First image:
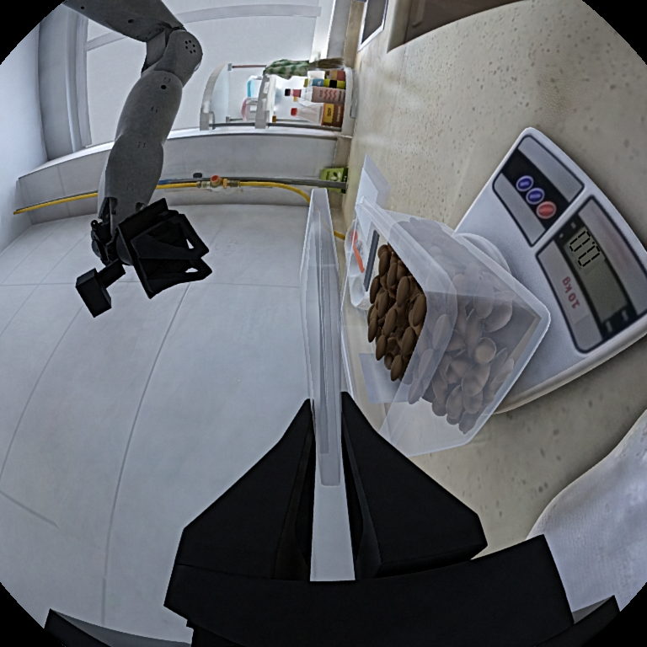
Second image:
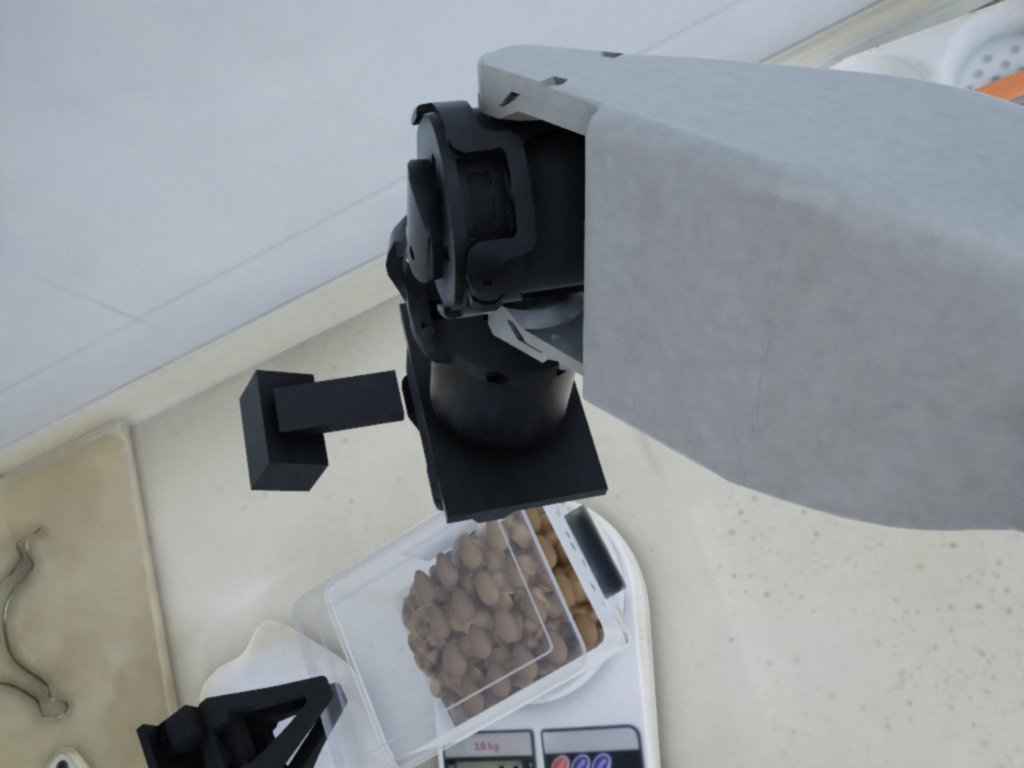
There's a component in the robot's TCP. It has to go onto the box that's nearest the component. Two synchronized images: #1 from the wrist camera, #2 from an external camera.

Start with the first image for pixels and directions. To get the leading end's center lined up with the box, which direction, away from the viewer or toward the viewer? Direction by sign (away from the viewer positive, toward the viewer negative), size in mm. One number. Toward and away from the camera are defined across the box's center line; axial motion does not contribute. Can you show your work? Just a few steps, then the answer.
The first image: leading end at (332, 314), box at (361, 315)
The second image: leading end at (433, 633), box at (459, 613)
Let g be the gap along the axis, d the offset away from the first image's camera, and s the offset downward in the first image
s ≈ -0.1 mm
In the first image it looks 17.1 mm out along the axis: 0.97 g + 0.24 d = 17.1
In the second image it looks 12.8 mm across the axis (down is positive): -0.92 d - 0.4 s = 12.8
Solving: g = 21.1 mm, d = -13.9 mm
Answer: 13.9

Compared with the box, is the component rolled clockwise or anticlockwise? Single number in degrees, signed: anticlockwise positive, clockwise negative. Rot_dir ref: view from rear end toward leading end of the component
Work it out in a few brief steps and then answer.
Across its leading end, its midline runs from (329, 207) to (334, 385)
Matched to the box, that would run from (329, 208) to (334, 385)
So it's rolled about 0°
Answer: 0

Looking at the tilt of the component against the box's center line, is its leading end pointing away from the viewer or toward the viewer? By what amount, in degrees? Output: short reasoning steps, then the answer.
If it were straight, the component would be seen about 82° from end-on
It's seen about 89° from end-on
Its rear end leans 89 - 82 = 7° away from the viewer, so its leading end points toward the viewer
Answer: 7 degrees toward

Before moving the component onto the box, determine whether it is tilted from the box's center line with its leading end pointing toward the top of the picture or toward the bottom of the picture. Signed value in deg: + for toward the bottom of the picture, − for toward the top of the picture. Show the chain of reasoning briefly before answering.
Leading end at (332, 314)
10 mm back along its center line: (316, 314)
If it were straight, that would be at (316, 313)
The difference has a component of 1.7 px toward the bottom of the picture
At about 1.68 px/mm, that's 1.7 / 1.68 = 1.0 mm
Its rear end leans asin(1.0 / 10) = 6° that way, so its leading end points toward the top of the picture
Answer: -6
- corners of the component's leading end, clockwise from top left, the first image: (325, 185), (341, 282), (340, 491), (330, 321)
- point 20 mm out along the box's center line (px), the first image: (331, 314)
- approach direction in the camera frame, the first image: [0.99, 0.05, 0.11]
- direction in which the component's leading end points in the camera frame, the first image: [1.00, -0.04, -0.01]
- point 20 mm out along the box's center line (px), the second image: (445, 612)
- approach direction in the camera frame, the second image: [0.39, 0.23, 0.89]
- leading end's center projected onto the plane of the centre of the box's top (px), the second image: (449, 634)
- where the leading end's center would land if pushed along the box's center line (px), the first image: (367, 316)

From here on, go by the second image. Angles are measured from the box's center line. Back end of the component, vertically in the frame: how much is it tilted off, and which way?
9°, up

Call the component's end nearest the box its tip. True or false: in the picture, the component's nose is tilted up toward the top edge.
False
